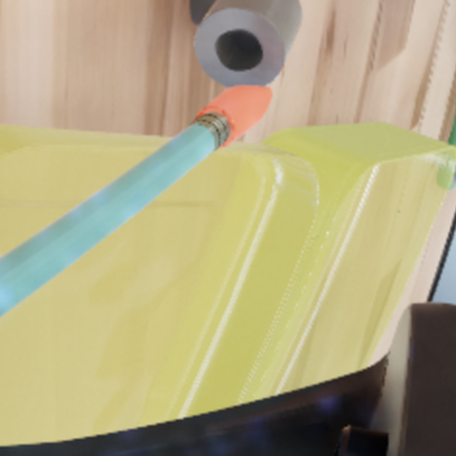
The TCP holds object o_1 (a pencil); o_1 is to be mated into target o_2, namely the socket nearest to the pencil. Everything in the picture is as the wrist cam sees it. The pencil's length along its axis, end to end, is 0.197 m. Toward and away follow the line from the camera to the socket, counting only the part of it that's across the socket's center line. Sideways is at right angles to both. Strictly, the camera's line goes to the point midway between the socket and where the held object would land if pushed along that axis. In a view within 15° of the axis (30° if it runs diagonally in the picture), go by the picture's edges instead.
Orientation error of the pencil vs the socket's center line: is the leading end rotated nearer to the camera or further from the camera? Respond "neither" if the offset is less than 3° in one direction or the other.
Further
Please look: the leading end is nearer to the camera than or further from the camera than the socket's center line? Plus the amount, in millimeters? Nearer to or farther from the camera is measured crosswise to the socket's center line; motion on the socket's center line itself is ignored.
Further, 5 mm
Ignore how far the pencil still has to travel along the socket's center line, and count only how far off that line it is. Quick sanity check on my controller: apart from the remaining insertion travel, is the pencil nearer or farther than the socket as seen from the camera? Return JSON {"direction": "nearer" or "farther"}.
{"direction": "farther"}
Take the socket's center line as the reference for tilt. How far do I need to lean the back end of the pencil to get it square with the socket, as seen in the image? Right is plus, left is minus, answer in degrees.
13°
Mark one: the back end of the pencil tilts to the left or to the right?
left
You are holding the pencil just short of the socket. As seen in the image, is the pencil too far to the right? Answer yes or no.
Yes
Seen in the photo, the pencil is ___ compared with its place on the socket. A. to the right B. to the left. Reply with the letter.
A
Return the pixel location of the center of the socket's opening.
(238, 50)
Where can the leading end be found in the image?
(256, 94)
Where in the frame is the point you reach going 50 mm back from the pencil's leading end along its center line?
(153, 175)
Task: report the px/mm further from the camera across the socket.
3.5
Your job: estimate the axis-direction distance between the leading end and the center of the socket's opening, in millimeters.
6 mm
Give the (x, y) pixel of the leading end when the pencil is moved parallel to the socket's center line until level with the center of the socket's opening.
(262, 81)
